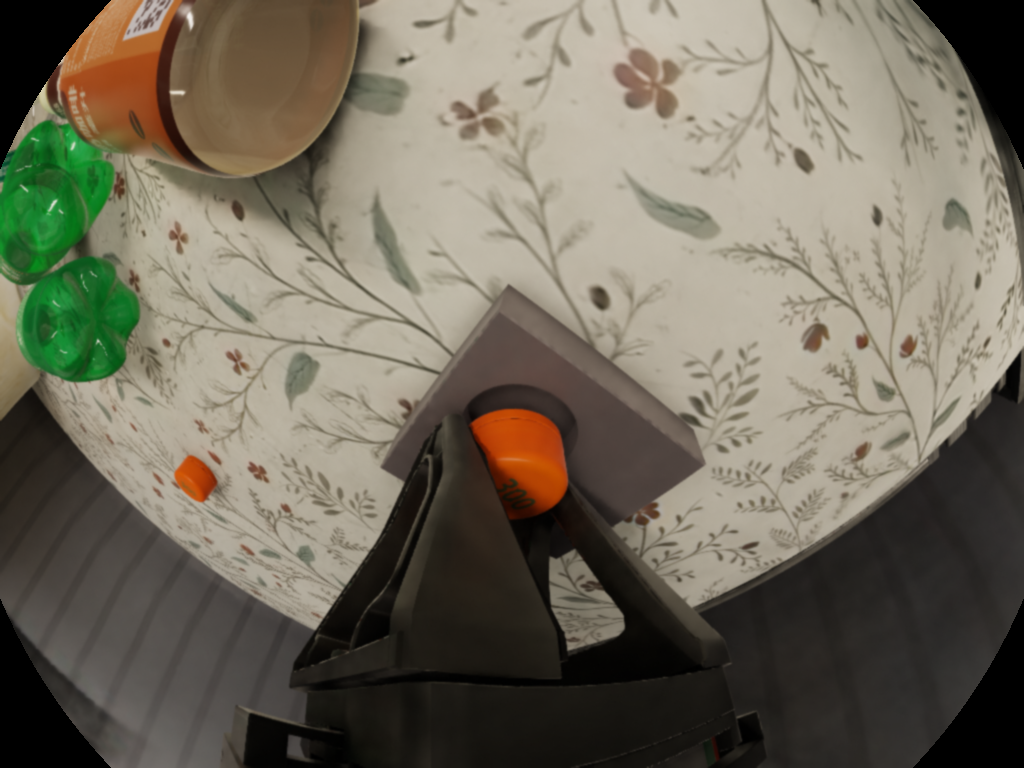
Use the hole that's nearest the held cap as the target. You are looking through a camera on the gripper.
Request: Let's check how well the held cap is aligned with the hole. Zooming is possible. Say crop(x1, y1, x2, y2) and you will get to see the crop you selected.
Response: crop(390, 350, 630, 590)
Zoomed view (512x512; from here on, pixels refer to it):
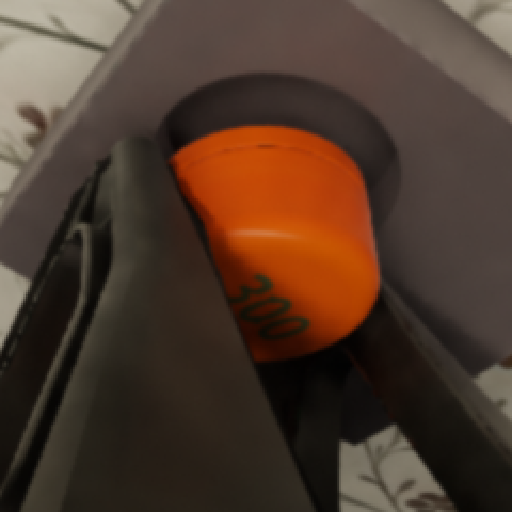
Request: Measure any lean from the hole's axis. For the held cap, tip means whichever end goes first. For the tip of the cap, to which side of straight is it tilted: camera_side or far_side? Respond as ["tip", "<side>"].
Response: ["tip", "camera_side"]
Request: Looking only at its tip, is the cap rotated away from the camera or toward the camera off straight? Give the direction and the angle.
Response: Toward the camera, 3°
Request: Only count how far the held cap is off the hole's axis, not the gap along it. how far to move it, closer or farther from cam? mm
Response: closer, 1.0 mm
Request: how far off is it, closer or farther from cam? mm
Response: farther, 1.0 mm
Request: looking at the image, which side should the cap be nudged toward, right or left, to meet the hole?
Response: right
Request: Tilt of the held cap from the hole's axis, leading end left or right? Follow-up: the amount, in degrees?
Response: left, 10°
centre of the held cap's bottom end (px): [258, 204]
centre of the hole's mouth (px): [274, 177]
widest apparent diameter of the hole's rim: 251 px
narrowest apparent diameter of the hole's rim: 188 px
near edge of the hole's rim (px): [291, 74]
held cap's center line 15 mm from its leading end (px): [263, 290]
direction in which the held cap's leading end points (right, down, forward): [-0.05, -0.62, 0.78]
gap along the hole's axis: 5.0 mm
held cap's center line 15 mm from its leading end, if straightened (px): [244, 284]
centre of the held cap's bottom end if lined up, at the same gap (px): [270, 201]
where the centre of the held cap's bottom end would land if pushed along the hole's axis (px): [261, 181]
